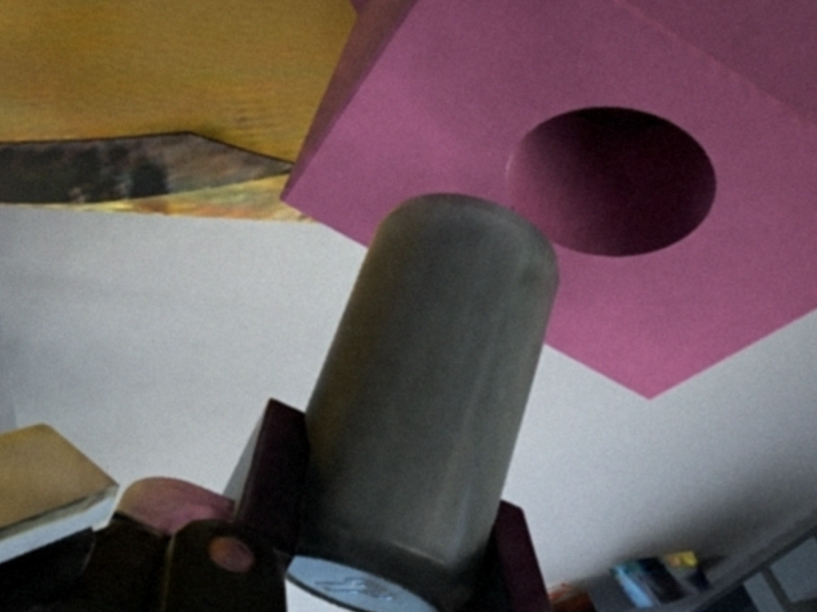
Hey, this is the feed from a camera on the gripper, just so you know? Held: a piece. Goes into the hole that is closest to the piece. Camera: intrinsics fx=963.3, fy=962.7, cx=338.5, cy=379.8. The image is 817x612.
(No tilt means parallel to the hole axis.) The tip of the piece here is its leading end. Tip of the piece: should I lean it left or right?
Left.
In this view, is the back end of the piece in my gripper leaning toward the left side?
Yes
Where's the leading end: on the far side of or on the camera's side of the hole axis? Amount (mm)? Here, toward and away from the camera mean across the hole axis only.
Camera's side, 2 mm
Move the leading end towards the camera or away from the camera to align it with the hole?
Away
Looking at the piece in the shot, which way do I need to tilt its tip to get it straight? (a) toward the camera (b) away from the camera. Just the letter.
b
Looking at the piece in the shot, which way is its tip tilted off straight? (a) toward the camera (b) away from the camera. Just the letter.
a
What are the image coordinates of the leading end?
[468, 251]
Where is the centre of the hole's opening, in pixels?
[607, 187]
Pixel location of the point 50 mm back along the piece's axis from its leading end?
[366, 560]
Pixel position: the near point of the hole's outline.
[631, 108]
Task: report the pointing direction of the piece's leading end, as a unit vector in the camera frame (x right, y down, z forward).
[0.32, -0.85, 0.42]
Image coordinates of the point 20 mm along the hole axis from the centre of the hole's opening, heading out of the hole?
[589, 282]
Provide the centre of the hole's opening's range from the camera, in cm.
16.3 cm
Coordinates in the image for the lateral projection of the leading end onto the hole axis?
[588, 286]
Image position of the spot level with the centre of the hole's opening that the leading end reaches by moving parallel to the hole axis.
[495, 156]
